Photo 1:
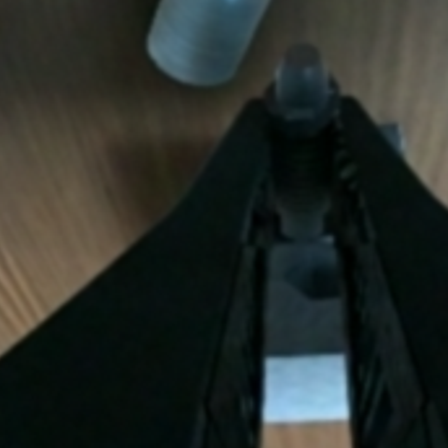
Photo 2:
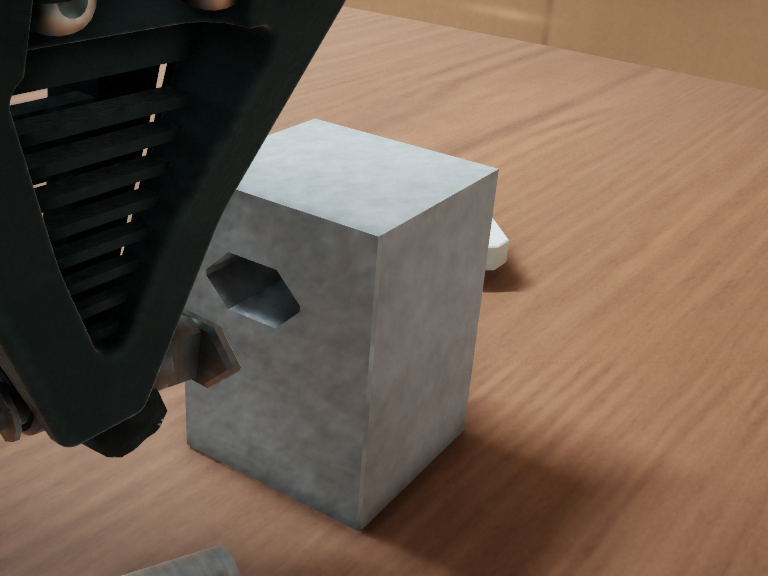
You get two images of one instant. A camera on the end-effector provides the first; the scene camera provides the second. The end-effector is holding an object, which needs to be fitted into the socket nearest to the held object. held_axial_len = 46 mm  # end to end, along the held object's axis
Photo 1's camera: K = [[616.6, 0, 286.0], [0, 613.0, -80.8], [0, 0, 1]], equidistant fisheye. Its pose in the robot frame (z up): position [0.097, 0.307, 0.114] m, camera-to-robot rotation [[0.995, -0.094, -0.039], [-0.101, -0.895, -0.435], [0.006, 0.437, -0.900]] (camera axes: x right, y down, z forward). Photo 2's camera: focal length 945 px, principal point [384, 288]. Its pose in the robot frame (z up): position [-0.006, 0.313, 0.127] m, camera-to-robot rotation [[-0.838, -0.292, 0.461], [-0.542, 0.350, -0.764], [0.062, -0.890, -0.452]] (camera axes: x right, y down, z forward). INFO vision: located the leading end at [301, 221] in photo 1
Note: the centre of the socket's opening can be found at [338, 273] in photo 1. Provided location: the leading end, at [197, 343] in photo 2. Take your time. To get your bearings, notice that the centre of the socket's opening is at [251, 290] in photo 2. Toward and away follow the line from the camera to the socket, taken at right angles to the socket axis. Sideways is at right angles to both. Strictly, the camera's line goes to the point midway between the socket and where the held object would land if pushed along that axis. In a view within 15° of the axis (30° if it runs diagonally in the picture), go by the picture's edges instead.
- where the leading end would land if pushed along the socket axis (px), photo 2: [275, 298]
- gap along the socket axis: 21 mm

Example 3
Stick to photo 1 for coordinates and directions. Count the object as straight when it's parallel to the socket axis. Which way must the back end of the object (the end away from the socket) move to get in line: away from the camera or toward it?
Away from the camera

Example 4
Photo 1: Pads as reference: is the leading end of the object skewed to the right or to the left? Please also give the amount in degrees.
0°
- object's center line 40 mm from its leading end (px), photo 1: [302, 85]
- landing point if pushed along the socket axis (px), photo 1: [310, 276]
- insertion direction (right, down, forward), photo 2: [0.54, -0.35, 0.76]
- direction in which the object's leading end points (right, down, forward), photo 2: [0.59, -0.19, 0.78]
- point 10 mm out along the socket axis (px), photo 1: [335, 249]
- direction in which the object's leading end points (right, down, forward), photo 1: [0.02, 0.82, 0.56]

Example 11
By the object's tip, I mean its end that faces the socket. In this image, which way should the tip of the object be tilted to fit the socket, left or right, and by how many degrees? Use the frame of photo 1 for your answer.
Right, 4 degrees
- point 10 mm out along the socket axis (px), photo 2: [215, 309]
